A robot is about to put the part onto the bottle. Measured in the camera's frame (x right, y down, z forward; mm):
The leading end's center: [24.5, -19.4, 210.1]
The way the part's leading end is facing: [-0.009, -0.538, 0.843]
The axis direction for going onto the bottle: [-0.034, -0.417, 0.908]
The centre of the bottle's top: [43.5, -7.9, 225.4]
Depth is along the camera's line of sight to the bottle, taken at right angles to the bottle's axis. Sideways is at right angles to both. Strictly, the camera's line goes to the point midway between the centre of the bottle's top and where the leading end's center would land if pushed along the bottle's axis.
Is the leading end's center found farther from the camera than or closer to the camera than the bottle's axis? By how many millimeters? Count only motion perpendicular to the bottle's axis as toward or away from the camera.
closer, 23.8 mm

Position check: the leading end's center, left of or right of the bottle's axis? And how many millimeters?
left, 9.3 mm

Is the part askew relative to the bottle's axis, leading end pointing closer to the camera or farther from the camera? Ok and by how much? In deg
closer, 6 degrees

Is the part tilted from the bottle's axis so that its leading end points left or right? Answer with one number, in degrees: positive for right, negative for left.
5
